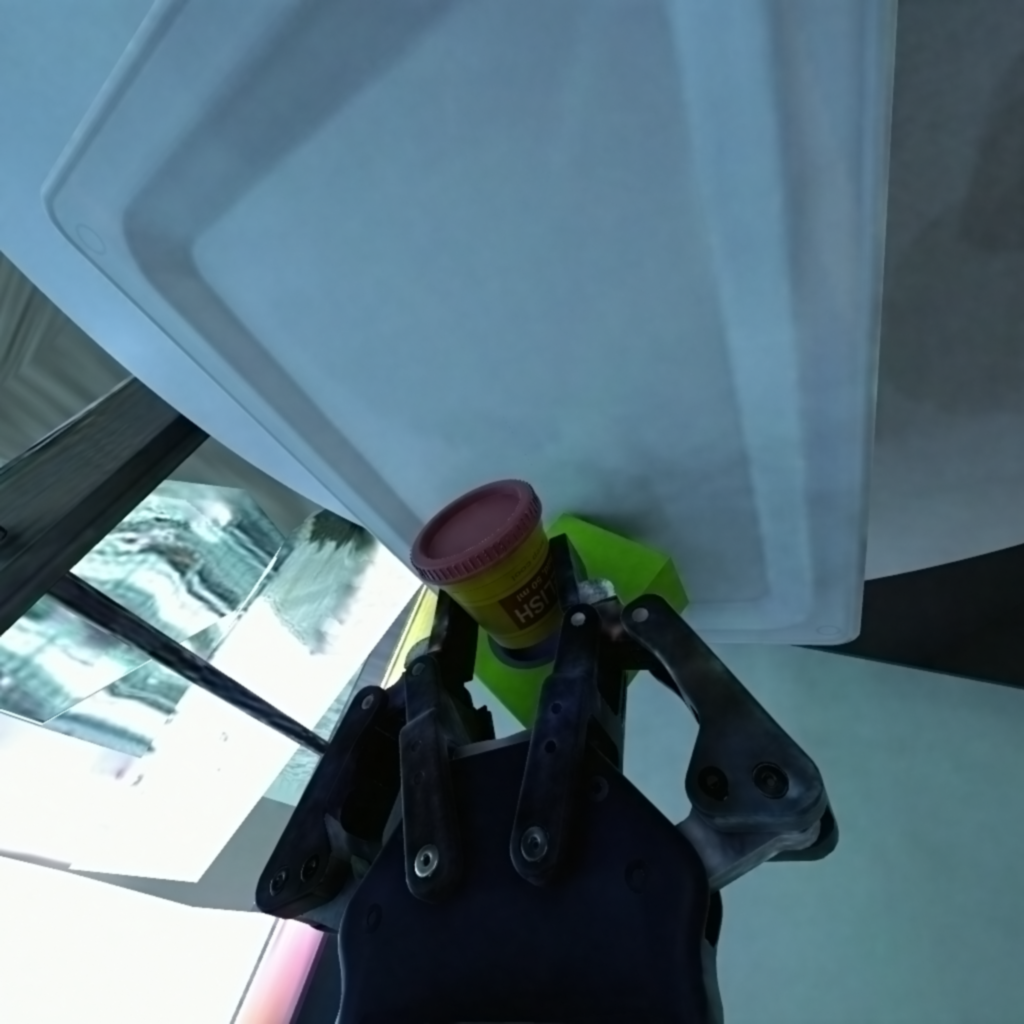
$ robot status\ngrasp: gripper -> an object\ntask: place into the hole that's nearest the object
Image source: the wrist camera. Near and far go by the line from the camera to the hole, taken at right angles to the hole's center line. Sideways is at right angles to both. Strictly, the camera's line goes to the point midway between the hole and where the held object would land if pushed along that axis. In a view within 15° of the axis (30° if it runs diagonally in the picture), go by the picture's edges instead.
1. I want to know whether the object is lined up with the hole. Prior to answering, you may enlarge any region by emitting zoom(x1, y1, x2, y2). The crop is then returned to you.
zoom(340, 430, 660, 750)
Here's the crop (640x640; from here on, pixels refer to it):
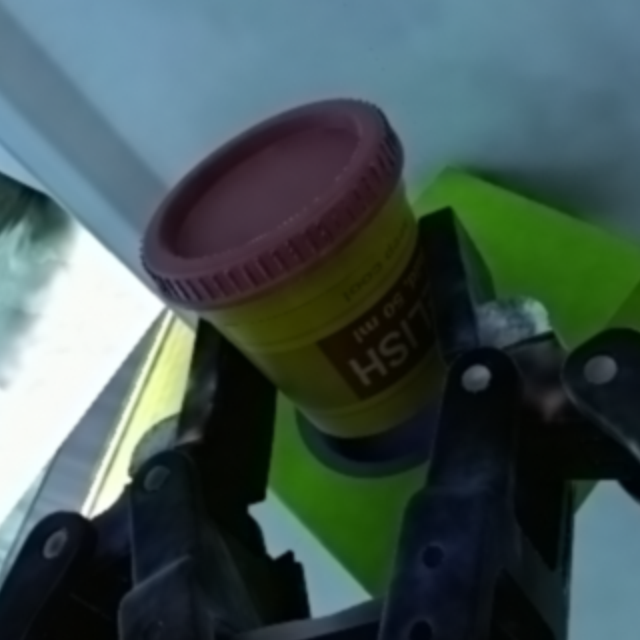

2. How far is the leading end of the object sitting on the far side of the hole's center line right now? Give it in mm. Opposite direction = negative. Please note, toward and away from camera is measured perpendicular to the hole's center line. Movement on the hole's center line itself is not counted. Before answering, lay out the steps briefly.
Leading end at (380, 366), hole at (388, 373)
Gap along the axis ≈ 16.8 mm
Pushed straight in, it lands at (414, 405)
Its miss has a component of 40.3 px closer to the camera
Scale that way ≈ 3.55 px/mm
Offset = 40.3 / 3.55 = 11.4 mm
Final answer: -11.4

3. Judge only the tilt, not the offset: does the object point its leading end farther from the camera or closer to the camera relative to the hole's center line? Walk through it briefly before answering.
Leading end at (380, 366)
50 mm back along its center line: (260, 181)
If it were straight, that would be at (255, 218)
The difference has a component of 30.1 px farther from the camera
At about 3.27 px/mm, that's 30.1 / 3.27 = 9.2 mm
Its back end leans asin(9.2 / 50) = 11° that way, so its leading end points closer to the camera
Final answer: Closer
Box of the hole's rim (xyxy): [307, 295, 475, 462]
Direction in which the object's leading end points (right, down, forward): [0.46, 0.77, 0.44]
